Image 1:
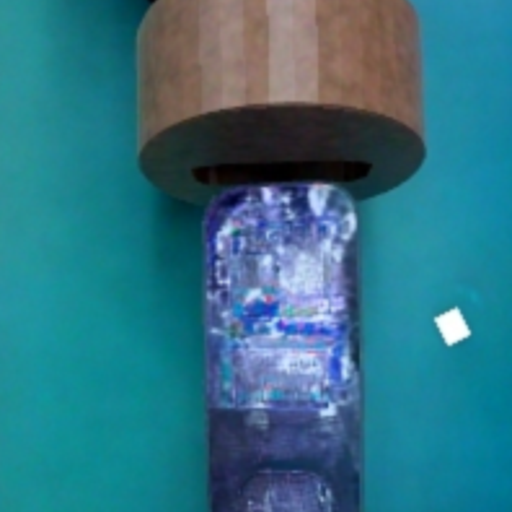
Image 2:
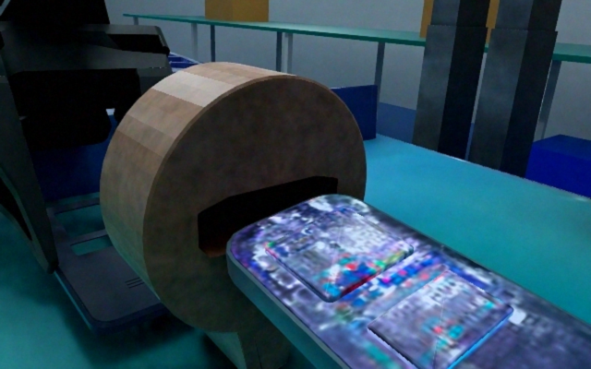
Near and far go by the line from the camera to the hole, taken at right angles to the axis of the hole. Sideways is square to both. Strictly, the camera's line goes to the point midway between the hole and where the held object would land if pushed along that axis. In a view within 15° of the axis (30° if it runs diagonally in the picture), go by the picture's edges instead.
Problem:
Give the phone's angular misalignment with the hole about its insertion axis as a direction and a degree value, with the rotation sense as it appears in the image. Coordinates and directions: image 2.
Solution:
anticlockwise 8 deg
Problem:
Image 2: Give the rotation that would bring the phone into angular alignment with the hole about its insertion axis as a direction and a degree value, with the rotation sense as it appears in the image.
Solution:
clockwise 8 deg
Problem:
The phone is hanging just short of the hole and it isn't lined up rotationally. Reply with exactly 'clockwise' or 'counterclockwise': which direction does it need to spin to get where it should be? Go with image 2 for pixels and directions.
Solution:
clockwise
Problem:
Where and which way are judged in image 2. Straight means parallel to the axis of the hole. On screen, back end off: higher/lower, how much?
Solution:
Lower, 4°
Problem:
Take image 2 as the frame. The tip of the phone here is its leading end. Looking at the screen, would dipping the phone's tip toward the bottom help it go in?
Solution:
Yes
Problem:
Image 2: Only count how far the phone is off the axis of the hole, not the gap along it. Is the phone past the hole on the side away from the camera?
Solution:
Yes
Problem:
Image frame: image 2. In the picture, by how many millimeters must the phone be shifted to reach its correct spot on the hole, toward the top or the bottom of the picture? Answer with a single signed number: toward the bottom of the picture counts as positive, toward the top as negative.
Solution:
-2.0 mm
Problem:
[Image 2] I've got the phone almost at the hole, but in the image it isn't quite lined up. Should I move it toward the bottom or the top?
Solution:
top
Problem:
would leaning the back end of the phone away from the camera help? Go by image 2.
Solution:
no
